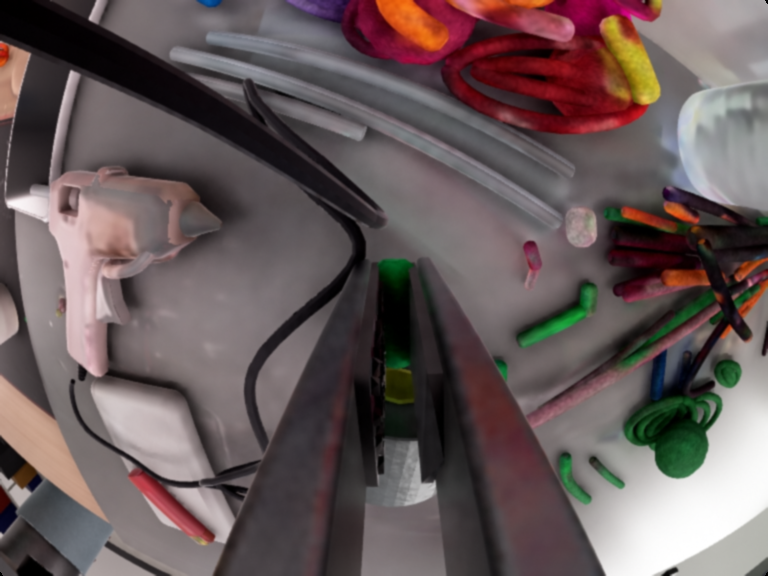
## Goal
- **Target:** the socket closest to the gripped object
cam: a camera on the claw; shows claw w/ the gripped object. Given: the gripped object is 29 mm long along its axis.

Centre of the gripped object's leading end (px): (396, 364)
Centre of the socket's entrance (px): (397, 384)
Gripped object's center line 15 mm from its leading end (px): (395, 311)
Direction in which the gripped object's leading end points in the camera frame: [0.03, 0.98, 0.17]
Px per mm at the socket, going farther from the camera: 1.7
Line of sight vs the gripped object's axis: 67 degrees
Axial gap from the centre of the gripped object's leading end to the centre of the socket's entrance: 1.11 cm
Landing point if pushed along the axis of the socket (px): (391, 396)
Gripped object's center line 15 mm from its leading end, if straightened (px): (405, 314)
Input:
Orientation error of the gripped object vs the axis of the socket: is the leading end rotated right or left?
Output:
Right
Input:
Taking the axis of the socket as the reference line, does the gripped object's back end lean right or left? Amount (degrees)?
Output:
10 degrees left
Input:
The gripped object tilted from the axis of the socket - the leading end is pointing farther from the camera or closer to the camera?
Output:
Closer
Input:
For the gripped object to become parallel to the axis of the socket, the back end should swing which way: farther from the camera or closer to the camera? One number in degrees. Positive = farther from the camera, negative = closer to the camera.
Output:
-6
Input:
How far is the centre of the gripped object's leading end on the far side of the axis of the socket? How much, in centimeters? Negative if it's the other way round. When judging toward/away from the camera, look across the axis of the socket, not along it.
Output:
-0.73
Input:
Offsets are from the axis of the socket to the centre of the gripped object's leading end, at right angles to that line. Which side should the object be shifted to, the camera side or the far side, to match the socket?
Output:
The far side, 7.3 mm.
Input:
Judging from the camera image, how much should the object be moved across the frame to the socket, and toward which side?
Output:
1.2 mm toward the right
